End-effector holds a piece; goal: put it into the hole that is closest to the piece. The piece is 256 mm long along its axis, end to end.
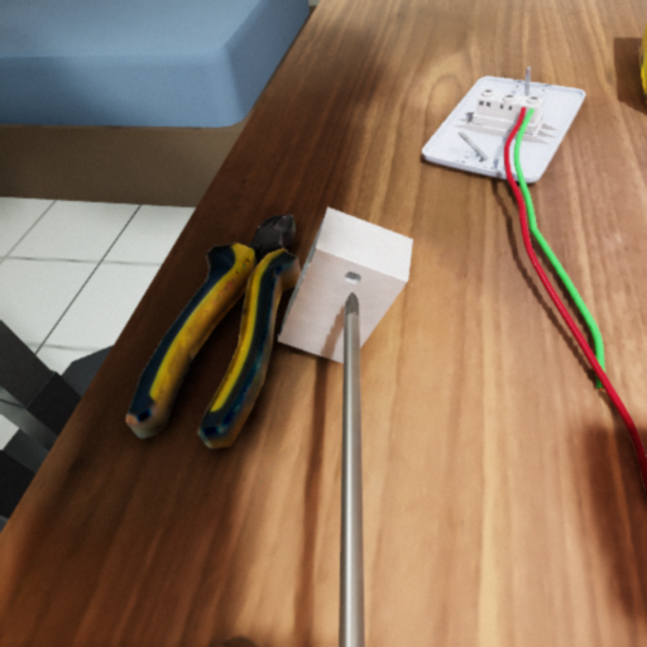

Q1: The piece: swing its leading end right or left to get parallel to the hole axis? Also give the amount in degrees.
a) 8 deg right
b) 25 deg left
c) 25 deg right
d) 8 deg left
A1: a
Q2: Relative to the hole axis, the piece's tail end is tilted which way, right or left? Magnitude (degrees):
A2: Right, 8 deg
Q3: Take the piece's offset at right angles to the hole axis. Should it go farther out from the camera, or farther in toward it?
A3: Farther in toward the camera, 5.2 mm.
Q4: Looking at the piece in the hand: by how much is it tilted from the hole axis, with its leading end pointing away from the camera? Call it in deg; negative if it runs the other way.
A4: 8
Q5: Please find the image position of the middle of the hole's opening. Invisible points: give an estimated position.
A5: (352, 278)
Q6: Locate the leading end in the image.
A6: (351, 292)
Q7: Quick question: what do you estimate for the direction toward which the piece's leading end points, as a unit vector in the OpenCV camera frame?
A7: [0.04, -0.71, 0.71]
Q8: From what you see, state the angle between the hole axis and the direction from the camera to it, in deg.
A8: 47 deg
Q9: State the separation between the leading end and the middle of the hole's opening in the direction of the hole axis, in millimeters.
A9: 3.1 mm
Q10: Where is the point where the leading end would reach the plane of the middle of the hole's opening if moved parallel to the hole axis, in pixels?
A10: (353, 287)
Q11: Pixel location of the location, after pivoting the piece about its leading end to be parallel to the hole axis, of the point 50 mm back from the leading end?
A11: (328, 402)
